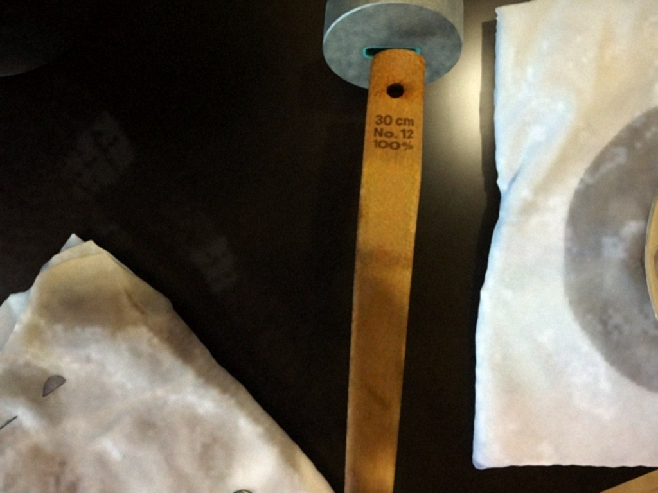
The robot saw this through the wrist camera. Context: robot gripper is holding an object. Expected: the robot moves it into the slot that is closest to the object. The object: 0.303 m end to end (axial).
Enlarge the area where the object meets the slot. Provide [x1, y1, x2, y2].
[240, 0, 510, 270]
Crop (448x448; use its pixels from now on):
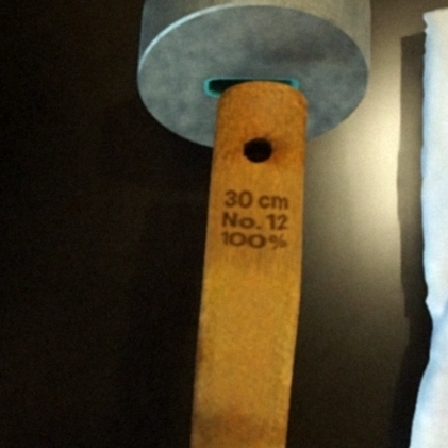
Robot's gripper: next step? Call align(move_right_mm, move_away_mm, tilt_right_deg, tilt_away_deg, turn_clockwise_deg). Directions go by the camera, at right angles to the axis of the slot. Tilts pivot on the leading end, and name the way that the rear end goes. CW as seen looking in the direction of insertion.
align(-3.0, 11.5, 1, 5, 0)
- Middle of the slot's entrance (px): [250, 88]
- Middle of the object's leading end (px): [262, 90]
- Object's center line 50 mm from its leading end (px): [251, 267]
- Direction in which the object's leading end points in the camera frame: [0.10, -0.95, 0.30]
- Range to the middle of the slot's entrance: 21.9 cm
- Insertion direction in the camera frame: [0.07, -0.97, 0.21]
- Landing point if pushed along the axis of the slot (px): [263, 59]
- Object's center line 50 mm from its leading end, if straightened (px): [254, 276]
